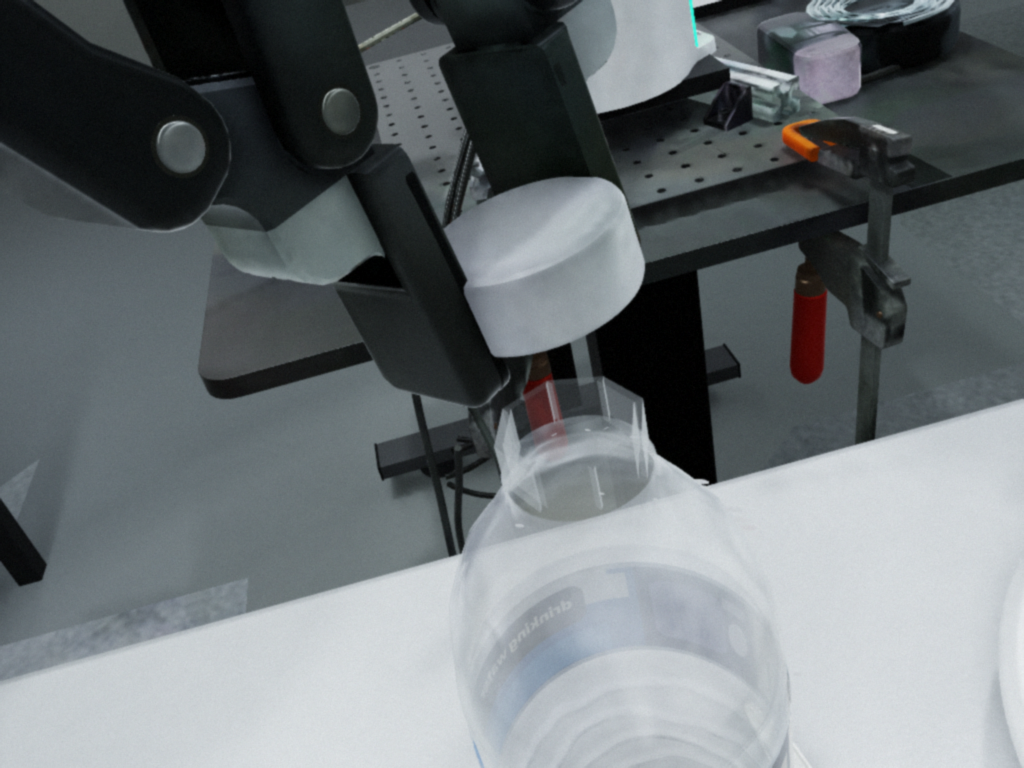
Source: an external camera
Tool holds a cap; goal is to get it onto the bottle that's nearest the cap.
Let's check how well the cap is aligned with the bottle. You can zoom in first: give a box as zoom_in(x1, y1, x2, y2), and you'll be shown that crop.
zoom_in(260, 110, 690, 540)
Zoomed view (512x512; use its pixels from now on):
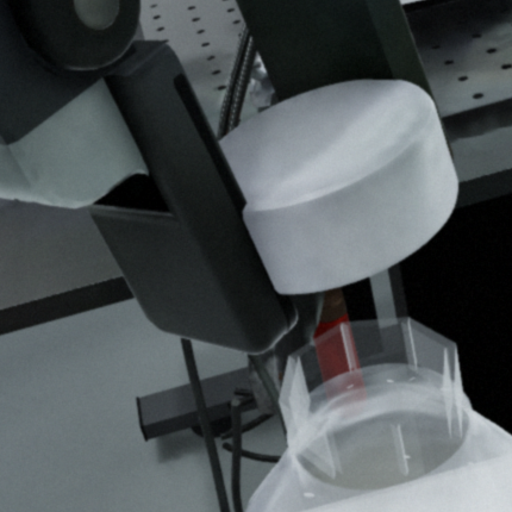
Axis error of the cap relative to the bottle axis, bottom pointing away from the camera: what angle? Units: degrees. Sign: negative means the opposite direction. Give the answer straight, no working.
-2
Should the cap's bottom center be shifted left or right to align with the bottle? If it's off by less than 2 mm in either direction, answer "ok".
ok
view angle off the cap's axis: 62°
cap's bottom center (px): (341, 223)
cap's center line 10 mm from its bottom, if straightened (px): (326, 150)
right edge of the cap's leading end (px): (458, 183)
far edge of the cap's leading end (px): (331, 170)
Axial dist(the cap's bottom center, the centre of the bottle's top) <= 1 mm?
no
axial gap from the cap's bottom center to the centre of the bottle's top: 21 mm
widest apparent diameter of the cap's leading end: 246 px
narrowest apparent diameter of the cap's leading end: 117 px
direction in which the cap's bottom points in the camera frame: [0.34, 0.78, 0.53]
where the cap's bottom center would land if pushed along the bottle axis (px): (369, 359)
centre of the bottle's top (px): (366, 372)
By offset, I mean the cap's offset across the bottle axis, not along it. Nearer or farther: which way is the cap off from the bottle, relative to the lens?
Farther
